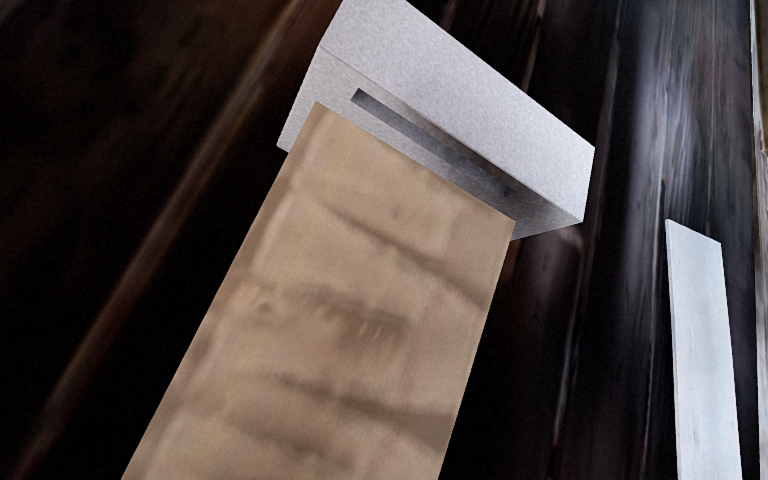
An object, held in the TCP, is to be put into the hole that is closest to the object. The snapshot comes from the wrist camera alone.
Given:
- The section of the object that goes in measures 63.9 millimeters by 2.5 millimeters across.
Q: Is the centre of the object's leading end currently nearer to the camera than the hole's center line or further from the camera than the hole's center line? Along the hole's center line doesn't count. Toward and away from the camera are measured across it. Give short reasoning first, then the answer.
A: Leading end at (423, 168), hole at (438, 148)
Gap along the axis ≈ 26.2 mm
Pushed straight in, it lands at (449, 95)
Its miss has a component of 54.1 px nearer to the camera
Scale that way ≈ 2.08 px/mm
Offset = 54.1 / 2.08 = 26.0 mm
=> nearer
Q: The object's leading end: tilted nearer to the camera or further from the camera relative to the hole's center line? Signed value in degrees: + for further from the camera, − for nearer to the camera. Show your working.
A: If it were straight, the object would be seen about 57° from end-on
It's seen about 62° from end-on
Its back end leans 62 - 57 = 5° further from the camera, so its leading end points nearer to the camera
=> -5
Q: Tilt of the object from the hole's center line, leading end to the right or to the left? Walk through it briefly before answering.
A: Leading end at (423, 168)
50 mm back along its center line: (351, 351)
If it were straight, that would be at (357, 353)
The difference has a component of 7.1 px to the left
At about 4.45 px/mm, that's 7.1 / 4.45 = 1.6 mm
Its back end leans asin(1.6 / 50) = 2° that way, so its leading end points to the right
=> right
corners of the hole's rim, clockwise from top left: (358, 87), (517, 192), (502, 198), (349, 100)
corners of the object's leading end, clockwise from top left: (315, 100), (515, 221), (510, 222), (313, 105)
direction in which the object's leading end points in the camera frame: [0.36, -0.89, 0.26]
